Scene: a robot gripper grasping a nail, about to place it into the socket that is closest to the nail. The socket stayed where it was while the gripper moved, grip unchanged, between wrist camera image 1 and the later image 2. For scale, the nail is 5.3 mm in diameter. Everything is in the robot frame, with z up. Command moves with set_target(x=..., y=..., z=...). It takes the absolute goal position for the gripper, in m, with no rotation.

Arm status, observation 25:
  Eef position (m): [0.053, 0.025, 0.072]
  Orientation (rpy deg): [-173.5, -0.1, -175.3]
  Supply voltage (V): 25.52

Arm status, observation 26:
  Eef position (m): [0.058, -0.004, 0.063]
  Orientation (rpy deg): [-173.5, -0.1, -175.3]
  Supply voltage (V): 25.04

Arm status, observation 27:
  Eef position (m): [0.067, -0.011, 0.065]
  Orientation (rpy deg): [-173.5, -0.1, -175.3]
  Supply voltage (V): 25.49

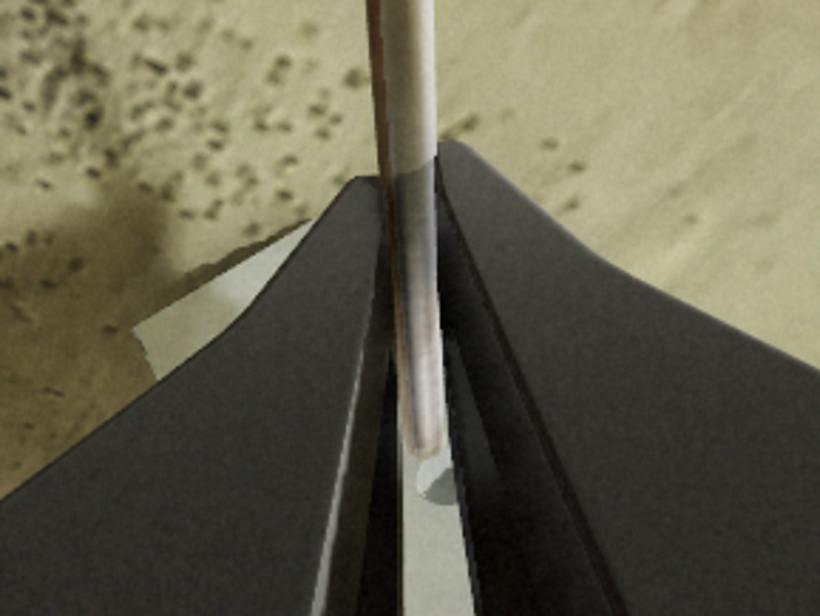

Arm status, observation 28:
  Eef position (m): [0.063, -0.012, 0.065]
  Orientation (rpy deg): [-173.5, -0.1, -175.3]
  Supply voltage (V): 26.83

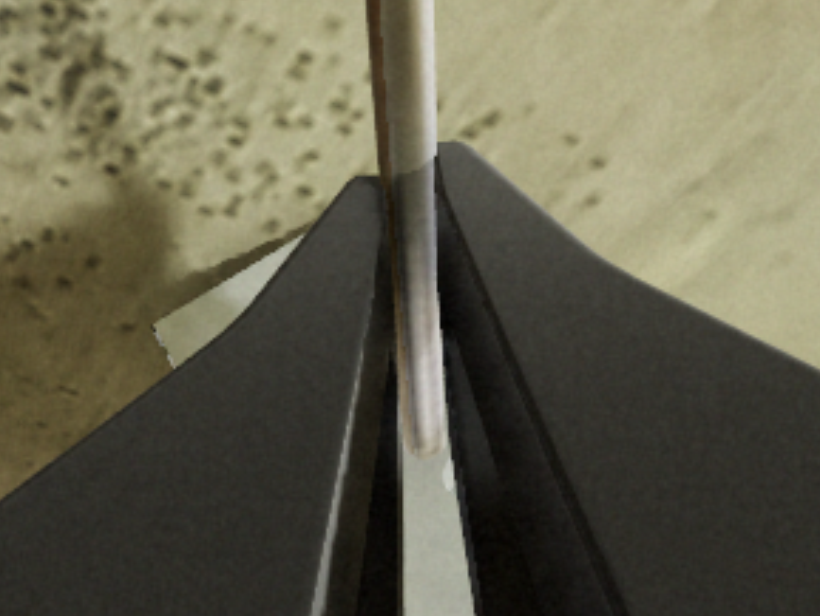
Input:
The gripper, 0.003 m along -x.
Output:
set_target(x=0.060, y=-0.012, z=0.065)

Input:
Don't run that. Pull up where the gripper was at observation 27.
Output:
[0.067, -0.011, 0.065]

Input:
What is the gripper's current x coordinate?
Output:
0.063 m
